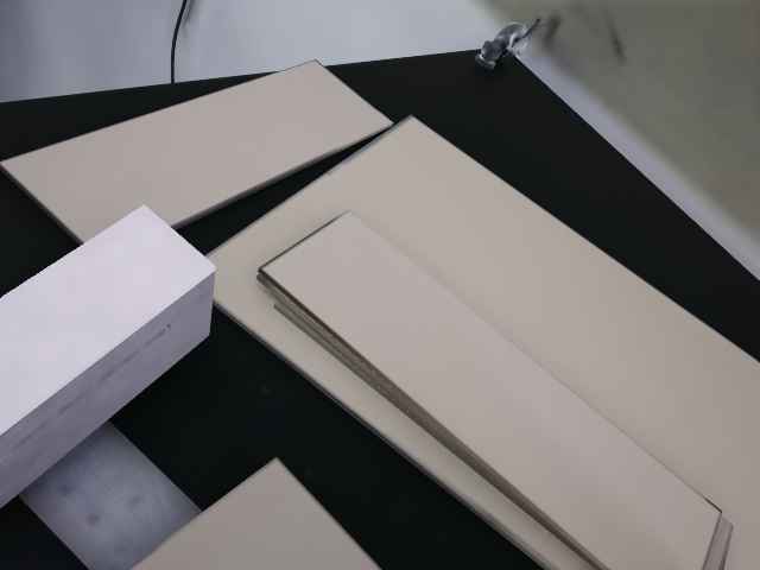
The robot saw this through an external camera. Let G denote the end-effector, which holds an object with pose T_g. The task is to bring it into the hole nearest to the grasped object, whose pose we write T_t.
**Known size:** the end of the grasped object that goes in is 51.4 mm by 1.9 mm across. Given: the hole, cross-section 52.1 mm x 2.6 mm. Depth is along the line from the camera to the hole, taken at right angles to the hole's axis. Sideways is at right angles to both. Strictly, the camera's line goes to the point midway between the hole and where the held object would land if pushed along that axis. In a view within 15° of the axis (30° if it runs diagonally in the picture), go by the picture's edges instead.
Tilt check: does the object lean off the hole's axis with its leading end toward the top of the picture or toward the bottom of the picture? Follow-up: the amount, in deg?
Up, 5°

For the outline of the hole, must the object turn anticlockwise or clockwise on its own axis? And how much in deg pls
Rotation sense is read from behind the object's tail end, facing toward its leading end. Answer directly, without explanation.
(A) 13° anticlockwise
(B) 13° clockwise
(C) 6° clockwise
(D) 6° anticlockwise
A

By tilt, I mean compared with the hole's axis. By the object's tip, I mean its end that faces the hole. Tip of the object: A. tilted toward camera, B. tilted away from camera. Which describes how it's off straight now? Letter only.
B
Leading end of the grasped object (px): (186, 525)
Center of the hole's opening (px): (78, 398)
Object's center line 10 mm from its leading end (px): (216, 561)
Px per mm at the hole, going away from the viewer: 1.7
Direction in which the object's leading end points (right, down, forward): [-0.71, -0.64, 0.30]
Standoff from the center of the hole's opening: 36.3 mm
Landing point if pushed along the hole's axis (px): (68, 410)
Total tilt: 7°
